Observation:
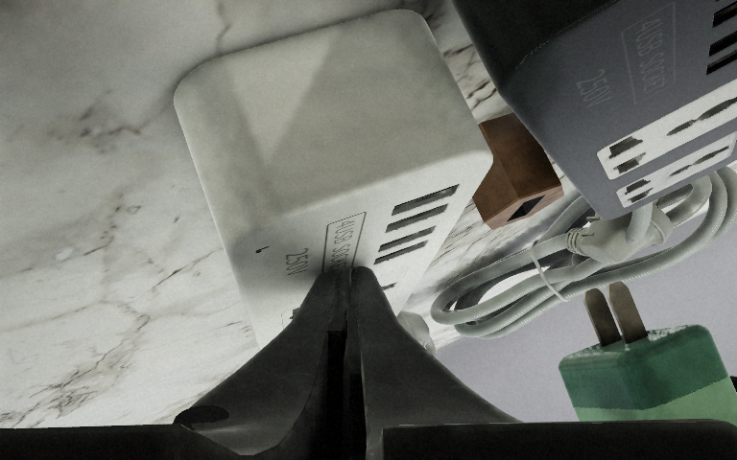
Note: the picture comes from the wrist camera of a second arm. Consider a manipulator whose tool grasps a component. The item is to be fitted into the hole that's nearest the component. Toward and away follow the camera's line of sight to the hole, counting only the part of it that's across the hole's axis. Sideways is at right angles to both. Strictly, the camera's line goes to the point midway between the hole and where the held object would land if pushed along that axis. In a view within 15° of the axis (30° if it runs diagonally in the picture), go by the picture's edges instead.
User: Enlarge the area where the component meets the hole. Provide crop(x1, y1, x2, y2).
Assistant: crop(387, 110, 737, 460)
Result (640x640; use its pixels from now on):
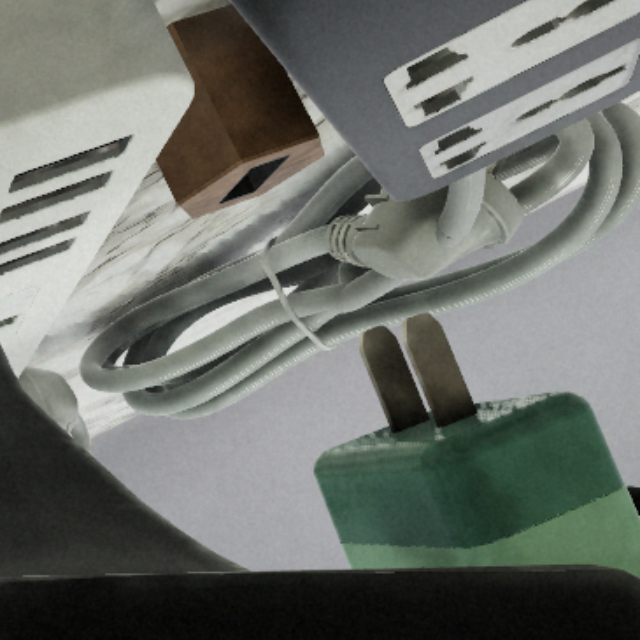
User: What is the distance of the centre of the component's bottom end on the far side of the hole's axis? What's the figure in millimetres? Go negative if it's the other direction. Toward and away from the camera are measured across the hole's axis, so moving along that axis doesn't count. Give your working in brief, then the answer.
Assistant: Leading end at (392, 322), hole at (253, 180)
Gap along the axis ≈ 28.1 mm
Pushed straight in, it lands at (308, 160)
Its miss has a component of 6.3 px to the far side
Scale that way ≈ 1.35 px/mm
Offset = 6.3 / 1.35 = 4.7 mm
=> 4.7
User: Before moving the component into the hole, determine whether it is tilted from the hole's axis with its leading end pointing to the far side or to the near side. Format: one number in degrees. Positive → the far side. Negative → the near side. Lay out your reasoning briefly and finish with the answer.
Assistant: If it were straight, the component would be seen about 86° from end-on
It's seen about 92° from end-on
Its tail end leans 92 - 86 = 6° to the far side, so its leading end points to the near side
=> -6
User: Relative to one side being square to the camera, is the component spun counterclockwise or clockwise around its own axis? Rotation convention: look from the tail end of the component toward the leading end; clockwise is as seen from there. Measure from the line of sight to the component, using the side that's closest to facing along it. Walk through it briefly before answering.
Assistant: Across its leading end, its midline runs from (377, 327) to (407, 316)
Square to the camera, that would run from (375, 328) to (409, 316)
So it's rolled about 31° clockwise
=> Clockwise
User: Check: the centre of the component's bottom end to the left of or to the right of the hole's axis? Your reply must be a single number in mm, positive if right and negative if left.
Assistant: 8.8
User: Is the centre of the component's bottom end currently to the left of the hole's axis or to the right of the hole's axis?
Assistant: Right
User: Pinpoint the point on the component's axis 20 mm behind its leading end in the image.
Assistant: (444, 449)
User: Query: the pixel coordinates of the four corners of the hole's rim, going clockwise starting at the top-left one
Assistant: (251, 168), (290, 154), (254, 191), (218, 204)
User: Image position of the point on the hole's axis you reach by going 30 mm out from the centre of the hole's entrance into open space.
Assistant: (342, 356)
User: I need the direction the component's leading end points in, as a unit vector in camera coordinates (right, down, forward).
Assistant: [-0.33, -0.93, 0.16]
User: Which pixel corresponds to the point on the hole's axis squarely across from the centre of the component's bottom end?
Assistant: (336, 344)
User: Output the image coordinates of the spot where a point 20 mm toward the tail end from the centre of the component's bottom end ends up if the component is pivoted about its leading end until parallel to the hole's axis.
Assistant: (456, 446)
